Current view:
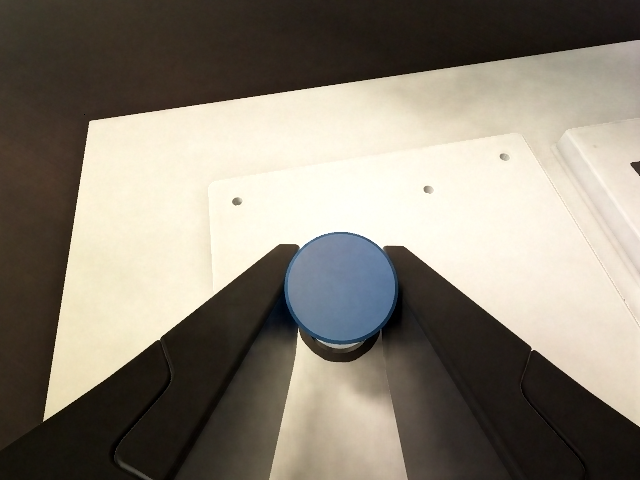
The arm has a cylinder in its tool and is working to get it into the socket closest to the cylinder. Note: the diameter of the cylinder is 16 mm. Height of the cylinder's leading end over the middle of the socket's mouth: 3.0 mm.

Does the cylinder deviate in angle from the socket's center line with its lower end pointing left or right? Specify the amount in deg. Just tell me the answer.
0 deg
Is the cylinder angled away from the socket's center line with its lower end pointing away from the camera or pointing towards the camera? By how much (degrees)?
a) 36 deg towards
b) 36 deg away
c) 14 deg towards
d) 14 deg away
d
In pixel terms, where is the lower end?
(339, 316)
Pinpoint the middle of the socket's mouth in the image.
(339, 320)
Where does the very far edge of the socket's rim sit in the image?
(340, 290)
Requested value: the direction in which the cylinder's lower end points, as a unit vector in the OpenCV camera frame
[0.04, 0.28, 0.96]
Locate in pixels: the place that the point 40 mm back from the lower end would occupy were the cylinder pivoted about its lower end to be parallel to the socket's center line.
(343, 241)
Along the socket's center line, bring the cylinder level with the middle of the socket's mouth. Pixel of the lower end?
(339, 320)
